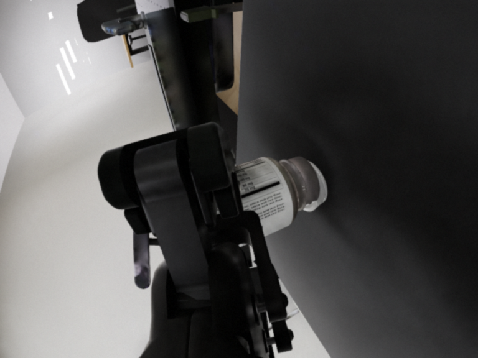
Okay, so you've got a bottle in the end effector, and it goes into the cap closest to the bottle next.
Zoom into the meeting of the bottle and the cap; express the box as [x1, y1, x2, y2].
[200, 120, 360, 280]
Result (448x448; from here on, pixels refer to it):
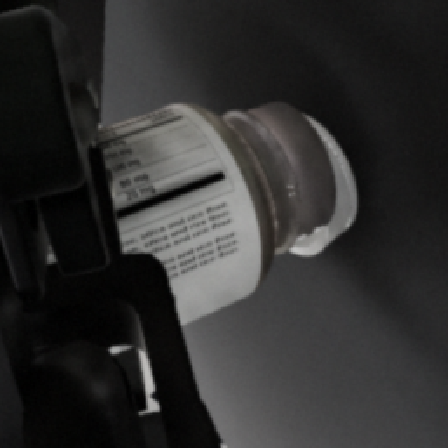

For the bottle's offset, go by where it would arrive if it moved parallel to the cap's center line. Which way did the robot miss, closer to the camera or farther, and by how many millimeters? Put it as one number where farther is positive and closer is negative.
-17.4 mm

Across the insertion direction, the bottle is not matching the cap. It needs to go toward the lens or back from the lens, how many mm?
Back from the lens, 17.4 mm.

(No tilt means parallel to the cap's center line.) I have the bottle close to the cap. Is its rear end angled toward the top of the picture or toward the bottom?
Top

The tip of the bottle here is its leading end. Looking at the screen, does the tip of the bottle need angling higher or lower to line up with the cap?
Higher

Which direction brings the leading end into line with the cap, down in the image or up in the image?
down

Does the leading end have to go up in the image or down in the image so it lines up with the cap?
down

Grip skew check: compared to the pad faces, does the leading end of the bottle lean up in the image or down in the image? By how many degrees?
1° down

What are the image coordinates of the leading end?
(292,167)

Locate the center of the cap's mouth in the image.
(278,191)

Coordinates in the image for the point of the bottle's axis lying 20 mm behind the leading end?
(227,193)

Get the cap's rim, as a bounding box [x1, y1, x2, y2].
[241, 134, 319, 247]

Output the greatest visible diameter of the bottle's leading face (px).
136

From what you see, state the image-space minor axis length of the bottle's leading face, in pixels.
70

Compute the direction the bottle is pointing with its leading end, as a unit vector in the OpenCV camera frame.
[0.91, -0.31, 0.28]

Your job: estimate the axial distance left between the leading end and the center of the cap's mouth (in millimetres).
2.4

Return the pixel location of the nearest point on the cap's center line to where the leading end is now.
(272,195)

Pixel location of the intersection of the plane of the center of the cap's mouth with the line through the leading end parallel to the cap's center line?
(299,163)
